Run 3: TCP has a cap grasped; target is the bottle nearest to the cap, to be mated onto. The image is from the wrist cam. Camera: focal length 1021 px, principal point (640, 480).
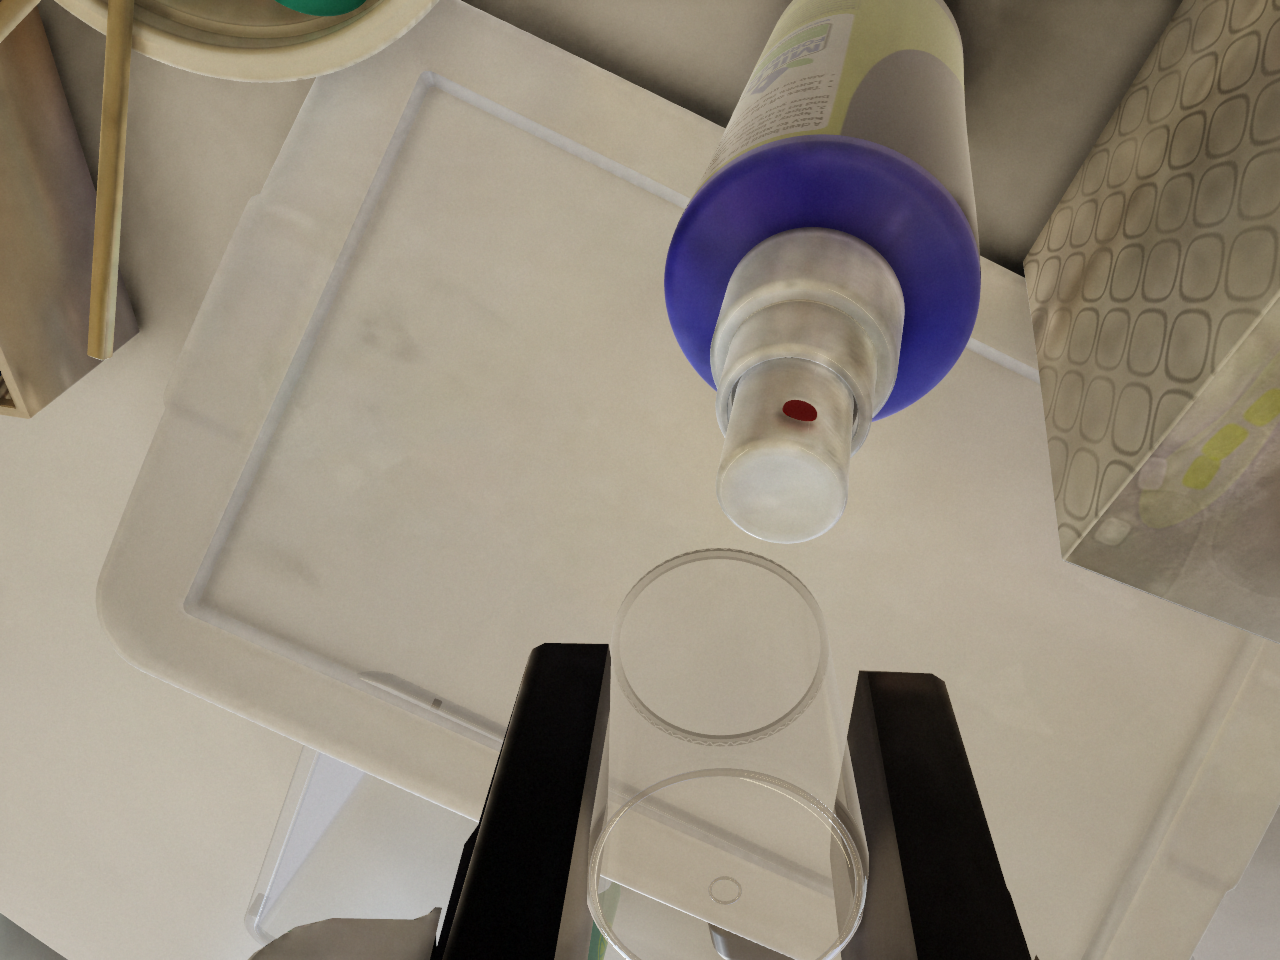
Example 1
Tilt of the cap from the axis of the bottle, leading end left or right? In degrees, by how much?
left, 7°

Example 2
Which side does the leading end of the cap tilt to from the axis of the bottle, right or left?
left

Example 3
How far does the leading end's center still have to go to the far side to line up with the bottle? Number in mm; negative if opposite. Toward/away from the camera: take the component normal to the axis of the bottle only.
-3.7

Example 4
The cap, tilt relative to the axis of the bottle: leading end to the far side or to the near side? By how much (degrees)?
far side, 19°

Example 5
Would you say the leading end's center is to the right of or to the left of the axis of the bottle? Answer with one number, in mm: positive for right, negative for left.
-3.1

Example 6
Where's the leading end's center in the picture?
(719, 648)

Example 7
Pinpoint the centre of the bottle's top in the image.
(779, 496)

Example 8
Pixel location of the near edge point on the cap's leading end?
(734, 548)

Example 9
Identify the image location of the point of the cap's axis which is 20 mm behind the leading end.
(721, 756)

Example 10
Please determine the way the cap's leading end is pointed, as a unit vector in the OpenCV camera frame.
[0.06, -0.32, 0.95]

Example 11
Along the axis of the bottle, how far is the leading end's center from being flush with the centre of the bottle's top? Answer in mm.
23.3 mm

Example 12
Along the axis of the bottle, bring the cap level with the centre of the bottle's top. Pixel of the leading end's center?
(749, 514)

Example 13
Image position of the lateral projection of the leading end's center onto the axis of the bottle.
(753, 631)

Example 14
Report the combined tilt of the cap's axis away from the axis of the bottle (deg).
21°
